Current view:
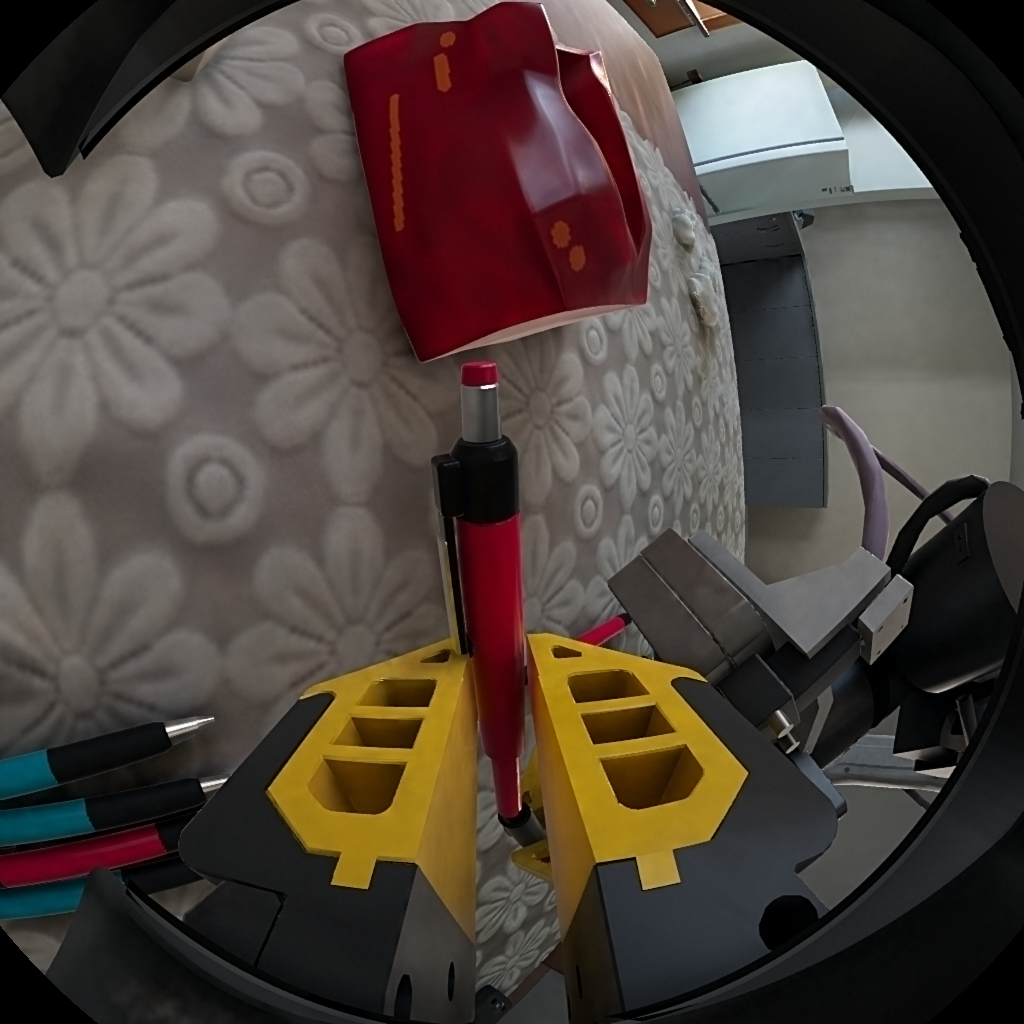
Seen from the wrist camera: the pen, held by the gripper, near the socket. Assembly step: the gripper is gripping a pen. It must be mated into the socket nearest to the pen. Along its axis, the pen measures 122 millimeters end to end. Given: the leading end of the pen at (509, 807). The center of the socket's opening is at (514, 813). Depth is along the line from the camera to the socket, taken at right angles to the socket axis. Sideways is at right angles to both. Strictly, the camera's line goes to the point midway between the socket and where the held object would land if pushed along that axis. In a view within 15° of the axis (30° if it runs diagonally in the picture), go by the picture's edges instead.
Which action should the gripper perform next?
Swing the pen's tail end 13° to the left, pivoting on its leading end. Then push it straight in.
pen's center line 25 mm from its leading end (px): (505, 765)
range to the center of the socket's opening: 15.2 cm
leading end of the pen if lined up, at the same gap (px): (509, 807)
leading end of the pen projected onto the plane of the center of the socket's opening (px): (514, 813)
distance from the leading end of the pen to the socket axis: 0.0 mm
